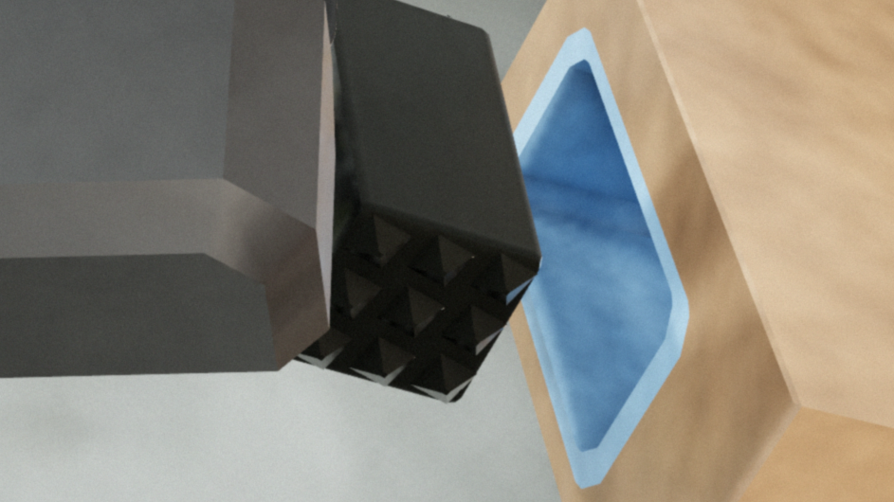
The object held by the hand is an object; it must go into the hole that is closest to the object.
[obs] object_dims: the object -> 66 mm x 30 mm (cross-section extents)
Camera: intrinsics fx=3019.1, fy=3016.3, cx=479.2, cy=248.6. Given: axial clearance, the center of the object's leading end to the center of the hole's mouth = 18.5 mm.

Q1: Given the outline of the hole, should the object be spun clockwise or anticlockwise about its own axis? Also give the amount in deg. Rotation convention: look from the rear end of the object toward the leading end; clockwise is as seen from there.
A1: 0°

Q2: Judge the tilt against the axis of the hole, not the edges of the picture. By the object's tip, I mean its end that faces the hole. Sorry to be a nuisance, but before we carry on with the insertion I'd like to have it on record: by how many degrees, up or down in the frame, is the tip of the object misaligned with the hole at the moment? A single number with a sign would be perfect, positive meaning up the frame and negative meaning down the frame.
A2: -2°

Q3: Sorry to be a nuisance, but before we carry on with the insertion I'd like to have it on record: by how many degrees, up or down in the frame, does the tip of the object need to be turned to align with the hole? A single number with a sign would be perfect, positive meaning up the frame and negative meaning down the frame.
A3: +2°

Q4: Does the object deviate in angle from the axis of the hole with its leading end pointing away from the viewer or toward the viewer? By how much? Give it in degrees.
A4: 2° toward

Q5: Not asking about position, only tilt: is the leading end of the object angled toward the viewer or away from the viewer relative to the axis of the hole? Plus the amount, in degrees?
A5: 2° toward

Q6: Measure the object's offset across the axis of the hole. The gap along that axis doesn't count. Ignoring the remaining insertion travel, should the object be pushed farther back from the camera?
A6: No.

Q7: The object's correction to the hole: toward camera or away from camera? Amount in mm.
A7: Toward camera, 1 mm.

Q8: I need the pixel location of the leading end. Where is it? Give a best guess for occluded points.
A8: (476, 212)

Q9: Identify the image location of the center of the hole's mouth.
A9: (583, 249)

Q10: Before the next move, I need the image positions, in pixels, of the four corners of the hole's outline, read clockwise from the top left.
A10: (582, 44), (679, 315), (583, 469), (499, 191)

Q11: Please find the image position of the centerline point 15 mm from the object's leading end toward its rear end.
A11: (388, 185)

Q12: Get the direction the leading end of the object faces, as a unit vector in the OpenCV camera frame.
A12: [0.89, 0.27, 0.37]

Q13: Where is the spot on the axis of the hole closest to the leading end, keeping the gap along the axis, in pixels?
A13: (477, 222)

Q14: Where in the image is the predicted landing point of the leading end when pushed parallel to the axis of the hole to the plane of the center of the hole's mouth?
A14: (582, 239)
